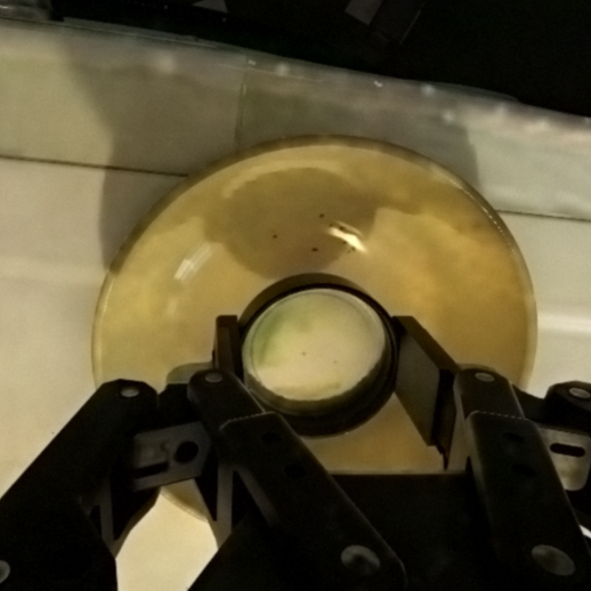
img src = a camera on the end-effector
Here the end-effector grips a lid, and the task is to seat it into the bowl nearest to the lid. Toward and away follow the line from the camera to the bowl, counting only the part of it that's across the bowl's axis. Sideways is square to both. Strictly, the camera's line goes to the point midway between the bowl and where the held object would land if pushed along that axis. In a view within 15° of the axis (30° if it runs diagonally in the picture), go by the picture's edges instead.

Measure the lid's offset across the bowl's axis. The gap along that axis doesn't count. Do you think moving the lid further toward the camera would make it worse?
Yes

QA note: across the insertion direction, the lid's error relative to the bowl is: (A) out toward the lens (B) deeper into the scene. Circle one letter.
A
